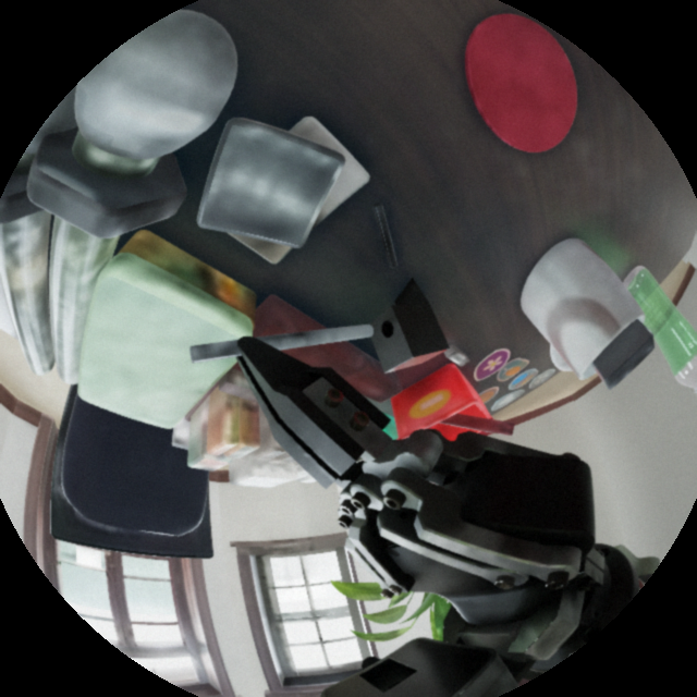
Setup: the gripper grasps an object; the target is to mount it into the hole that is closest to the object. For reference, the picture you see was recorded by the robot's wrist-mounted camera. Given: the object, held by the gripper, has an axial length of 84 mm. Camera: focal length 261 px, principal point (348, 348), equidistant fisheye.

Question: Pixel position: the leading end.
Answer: (370, 330)

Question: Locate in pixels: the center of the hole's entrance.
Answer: (387, 329)

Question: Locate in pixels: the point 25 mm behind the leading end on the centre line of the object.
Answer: (327, 335)

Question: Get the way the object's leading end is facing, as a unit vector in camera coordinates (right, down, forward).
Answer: [0.81, -0.13, 0.58]

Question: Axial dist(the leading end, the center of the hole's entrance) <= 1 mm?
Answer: no

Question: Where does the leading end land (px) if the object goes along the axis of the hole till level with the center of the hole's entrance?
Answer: (382, 329)

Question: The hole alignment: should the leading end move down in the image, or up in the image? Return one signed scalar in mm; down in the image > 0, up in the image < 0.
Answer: +0.4

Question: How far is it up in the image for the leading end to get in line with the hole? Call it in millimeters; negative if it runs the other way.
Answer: -0.4

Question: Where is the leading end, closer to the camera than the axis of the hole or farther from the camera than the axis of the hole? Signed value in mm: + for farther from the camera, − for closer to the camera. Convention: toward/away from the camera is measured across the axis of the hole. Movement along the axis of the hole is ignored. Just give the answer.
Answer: +3.9
